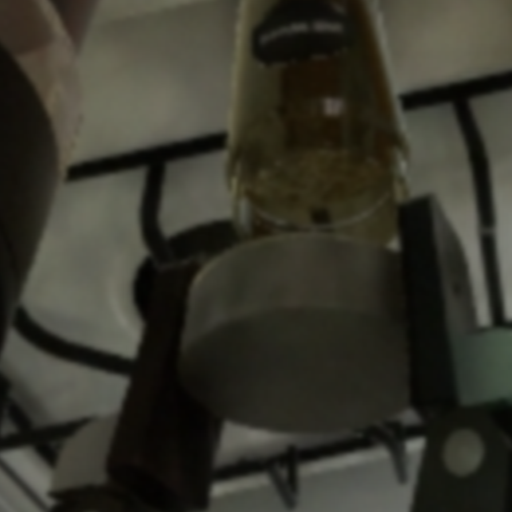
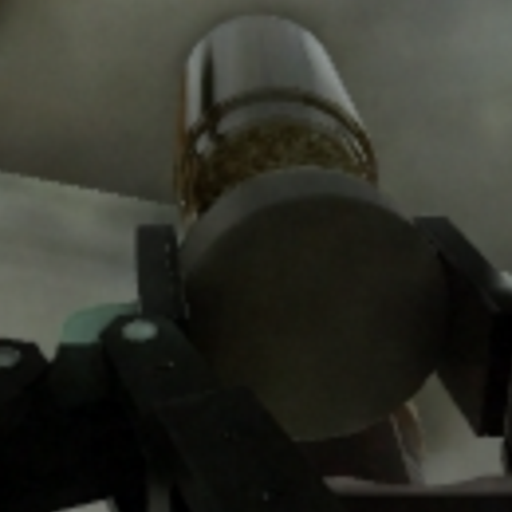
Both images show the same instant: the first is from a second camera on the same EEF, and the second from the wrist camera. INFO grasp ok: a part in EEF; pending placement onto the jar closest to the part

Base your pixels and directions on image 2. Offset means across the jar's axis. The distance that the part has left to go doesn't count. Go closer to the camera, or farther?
Closer.

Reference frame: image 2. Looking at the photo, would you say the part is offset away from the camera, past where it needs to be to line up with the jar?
Yes

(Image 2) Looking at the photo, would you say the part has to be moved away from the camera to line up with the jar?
No

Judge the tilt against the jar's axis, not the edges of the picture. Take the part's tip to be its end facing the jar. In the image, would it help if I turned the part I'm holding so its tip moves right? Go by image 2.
Yes
